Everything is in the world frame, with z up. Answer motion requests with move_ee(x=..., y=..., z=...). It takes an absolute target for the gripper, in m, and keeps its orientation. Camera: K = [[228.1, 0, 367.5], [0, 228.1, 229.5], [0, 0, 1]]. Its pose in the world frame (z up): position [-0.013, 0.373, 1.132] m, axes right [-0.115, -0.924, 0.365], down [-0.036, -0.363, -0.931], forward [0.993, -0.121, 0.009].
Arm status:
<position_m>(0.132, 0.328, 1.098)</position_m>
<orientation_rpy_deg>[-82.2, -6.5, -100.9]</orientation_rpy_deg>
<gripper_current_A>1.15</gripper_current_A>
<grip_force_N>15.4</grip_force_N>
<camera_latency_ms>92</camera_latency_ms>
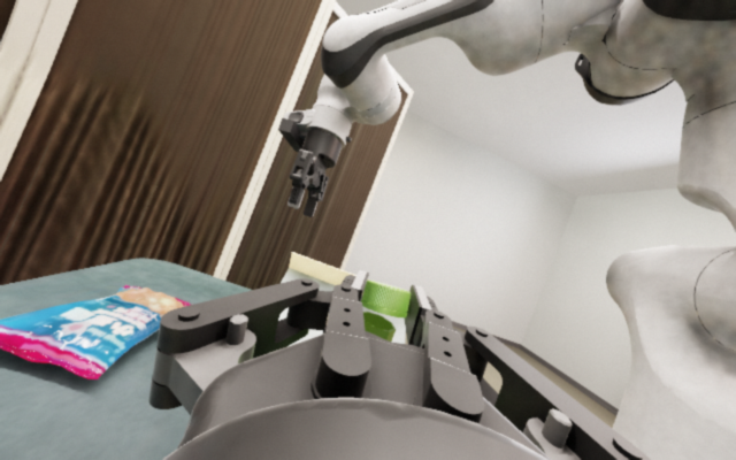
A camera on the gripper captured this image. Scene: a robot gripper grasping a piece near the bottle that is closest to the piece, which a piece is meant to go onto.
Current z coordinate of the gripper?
1.098 m
